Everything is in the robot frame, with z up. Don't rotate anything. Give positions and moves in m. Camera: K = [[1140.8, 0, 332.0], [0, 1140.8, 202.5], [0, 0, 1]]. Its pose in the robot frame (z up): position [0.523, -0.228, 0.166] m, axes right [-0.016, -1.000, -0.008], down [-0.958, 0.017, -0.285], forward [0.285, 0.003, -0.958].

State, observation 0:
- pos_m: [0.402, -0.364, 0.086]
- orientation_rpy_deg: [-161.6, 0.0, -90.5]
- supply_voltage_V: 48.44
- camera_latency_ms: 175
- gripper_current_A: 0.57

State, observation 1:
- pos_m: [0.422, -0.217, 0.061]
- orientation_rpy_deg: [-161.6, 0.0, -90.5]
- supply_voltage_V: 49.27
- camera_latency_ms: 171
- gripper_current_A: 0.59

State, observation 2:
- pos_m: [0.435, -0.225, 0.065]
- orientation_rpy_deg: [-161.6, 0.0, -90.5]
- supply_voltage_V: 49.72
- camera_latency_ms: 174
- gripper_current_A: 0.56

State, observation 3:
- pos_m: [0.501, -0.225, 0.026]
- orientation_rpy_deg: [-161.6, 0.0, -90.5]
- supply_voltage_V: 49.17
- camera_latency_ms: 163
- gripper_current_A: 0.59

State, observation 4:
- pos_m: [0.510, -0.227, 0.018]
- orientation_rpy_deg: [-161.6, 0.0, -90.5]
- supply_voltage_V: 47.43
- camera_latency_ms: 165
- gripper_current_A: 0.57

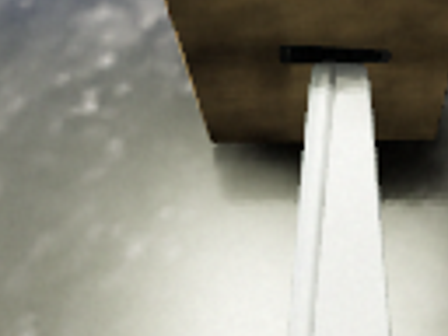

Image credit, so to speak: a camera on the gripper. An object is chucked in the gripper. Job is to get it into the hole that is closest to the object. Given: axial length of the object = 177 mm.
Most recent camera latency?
165 ms
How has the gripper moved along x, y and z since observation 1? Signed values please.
[0.088, -0.010, -0.043]
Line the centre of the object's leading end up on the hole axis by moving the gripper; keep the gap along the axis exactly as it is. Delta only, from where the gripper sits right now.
[0.000, 0.001, 0.001]
